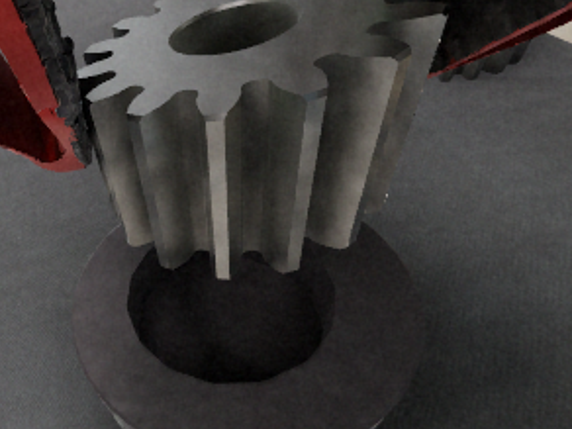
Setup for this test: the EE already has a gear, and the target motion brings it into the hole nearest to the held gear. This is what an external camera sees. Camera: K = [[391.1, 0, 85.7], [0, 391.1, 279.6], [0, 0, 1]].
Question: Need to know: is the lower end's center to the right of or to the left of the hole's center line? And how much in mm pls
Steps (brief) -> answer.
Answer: Lower end at [234, 185], hole at [222, 290]
Gap along the axis ≈ 27.3 mm
Pushed straight in, it lands at [234, 278]
Its miss has a component of 11.5 px to the right
Scale that way ≈ 4.75 px/mm
Offset = 11.5 / 4.75 = 2.4 mm
So: right, 2.4 mm
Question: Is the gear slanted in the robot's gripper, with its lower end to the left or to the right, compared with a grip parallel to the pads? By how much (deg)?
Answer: right, 1 degree
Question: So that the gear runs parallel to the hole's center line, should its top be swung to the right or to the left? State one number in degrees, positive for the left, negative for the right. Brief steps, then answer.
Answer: Lower end at [234, 185]
20 mm back along its center line: [232, 67]
If it were straight, that would be at [235, 70]
The difference has a component of 2.3 px to the left
At about 8.08 px/mm, that's 2.3 / 8.08 = 0.3 mm
Its top leans asin(0.3 / 20) = 1° that way, so its lower end points to the right
So: -1
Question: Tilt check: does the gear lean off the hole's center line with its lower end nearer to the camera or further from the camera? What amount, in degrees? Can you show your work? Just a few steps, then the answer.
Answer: If it were straight, the gear would be seen about 48° from end-on
It's seen about 52° from end-on
Its top leans 52 - 48 = 4° further from the camera, so its lower end points nearer to the camera
So: nearer, 4 degrees
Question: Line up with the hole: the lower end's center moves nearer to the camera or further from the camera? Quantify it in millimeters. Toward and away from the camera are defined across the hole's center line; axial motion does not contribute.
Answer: nearer, 3.3 mm
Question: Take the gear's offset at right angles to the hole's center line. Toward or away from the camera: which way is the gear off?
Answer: Away from the camera
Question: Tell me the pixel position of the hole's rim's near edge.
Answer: [223, 384]
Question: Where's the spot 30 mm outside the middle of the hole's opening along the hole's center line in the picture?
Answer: [219, 188]
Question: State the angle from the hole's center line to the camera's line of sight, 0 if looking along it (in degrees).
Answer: 34 degrees
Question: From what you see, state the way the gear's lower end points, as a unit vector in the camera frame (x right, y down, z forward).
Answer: [0.29, 0.63, 0.72]
